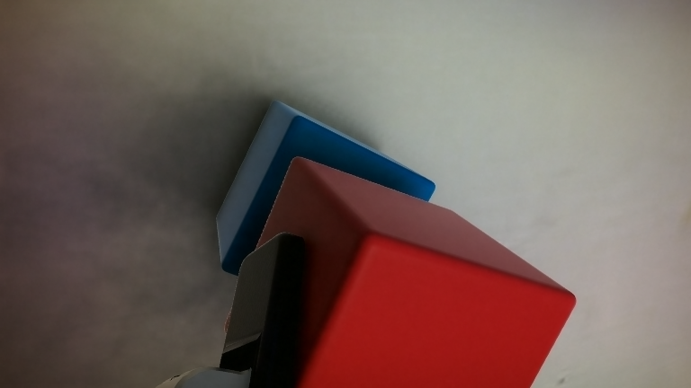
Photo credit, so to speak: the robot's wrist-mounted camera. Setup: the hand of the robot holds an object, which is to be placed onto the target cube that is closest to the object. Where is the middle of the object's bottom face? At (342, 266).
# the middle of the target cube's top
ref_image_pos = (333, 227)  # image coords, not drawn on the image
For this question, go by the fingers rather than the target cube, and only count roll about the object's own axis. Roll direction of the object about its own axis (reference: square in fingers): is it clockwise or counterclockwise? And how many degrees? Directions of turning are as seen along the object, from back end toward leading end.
5 deg counterclockwise
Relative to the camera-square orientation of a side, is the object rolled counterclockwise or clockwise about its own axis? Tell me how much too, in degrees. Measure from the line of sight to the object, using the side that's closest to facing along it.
34 deg counterclockwise
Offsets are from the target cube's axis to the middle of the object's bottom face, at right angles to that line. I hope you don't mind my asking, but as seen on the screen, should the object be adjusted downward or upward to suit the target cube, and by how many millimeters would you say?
Upward, 5 mm
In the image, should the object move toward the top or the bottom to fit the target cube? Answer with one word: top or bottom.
top
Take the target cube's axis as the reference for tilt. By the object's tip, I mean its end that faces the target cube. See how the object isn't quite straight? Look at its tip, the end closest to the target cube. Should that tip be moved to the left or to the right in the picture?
Right
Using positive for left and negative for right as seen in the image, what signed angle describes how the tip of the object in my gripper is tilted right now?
4°
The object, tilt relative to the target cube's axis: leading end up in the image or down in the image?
Up
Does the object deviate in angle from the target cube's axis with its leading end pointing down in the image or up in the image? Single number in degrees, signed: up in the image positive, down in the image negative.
+4
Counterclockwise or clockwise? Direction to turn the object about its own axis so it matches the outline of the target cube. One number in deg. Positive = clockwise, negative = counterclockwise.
+5
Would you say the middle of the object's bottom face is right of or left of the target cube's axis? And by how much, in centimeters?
0.2 cm left
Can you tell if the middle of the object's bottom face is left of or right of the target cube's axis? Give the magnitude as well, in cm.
0.2 cm left
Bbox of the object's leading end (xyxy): [221, 152, 453, 357]
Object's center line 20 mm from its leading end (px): (369, 304)
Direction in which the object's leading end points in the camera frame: [-0.33, -0.32, 0.89]
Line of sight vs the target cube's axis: 24 deg
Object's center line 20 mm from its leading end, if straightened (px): (364, 300)
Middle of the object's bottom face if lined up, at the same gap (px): (349, 247)
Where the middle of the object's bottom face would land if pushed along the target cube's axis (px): (327, 243)
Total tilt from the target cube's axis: 5 deg
